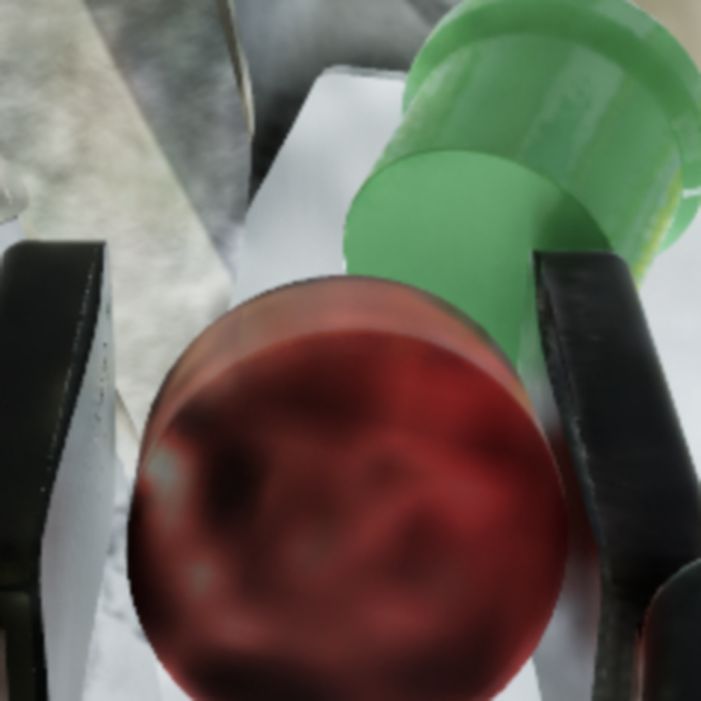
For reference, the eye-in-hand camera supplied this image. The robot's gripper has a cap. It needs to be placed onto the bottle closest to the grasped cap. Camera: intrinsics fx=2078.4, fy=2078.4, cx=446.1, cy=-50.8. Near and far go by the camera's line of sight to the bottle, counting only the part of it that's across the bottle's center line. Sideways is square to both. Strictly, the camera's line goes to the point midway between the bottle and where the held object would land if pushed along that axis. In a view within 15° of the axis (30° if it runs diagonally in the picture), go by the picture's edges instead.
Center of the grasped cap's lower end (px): (341, 470)
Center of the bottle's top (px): (480, 277)
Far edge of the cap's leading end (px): (268, 653)
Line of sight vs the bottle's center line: 40 deg
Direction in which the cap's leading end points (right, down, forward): [-0.11, -0.12, 0.99]
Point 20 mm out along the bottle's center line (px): (380, 457)
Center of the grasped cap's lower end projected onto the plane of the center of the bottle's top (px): (473, 240)
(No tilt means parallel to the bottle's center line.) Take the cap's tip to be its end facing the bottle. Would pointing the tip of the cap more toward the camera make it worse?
No
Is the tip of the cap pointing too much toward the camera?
No
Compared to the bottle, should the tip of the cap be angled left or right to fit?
Right.
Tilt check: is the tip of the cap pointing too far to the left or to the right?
left
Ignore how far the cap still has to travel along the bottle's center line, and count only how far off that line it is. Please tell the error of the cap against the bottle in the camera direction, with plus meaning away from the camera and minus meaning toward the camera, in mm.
-2.6 mm
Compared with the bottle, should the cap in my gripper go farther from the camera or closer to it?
It should go farther from the camera.
